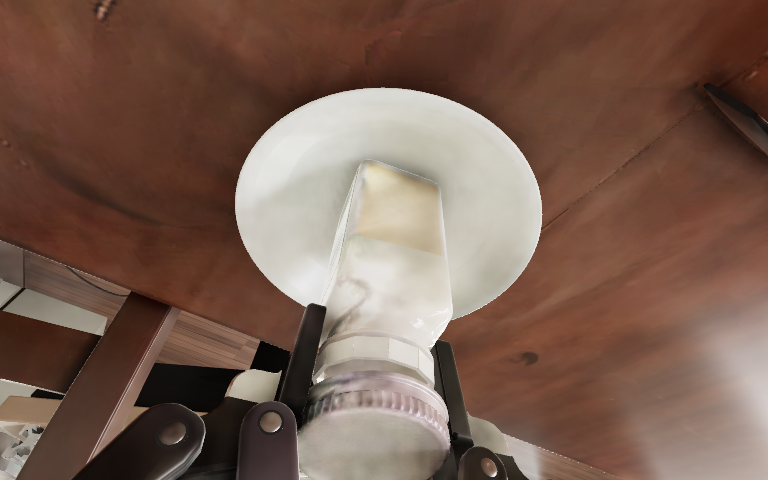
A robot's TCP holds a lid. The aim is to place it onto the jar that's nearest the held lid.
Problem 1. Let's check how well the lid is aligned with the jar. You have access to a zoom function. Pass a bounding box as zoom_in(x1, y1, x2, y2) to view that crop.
zoom_in(250, 230, 500, 480)
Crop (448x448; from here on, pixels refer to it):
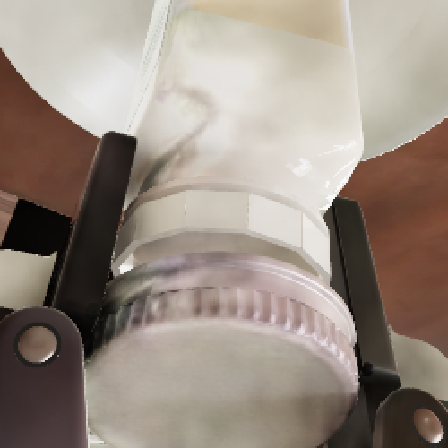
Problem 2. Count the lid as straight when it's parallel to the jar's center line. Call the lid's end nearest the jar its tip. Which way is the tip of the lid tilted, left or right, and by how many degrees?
Left, 4 degrees
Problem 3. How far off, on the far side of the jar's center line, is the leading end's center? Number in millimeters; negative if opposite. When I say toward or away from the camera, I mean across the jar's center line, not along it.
-2.3
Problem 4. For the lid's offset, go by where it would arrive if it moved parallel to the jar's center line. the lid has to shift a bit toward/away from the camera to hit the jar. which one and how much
away, 2.3 mm
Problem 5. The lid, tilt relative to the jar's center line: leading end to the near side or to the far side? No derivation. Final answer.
far side
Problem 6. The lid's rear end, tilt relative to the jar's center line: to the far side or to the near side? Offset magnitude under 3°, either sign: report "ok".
near side
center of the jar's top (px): (221, 285)
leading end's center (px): (216, 339)
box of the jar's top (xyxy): [112, 226, 330, 332]
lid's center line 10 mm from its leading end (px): (215, 404)
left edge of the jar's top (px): (112, 275)
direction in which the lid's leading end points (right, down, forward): [-0.02, -0.53, 0.85]
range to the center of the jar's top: 12.1 cm
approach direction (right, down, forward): [0.06, -0.66, 0.75]
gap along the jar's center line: 10.1 mm
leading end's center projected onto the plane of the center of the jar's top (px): (221, 278)
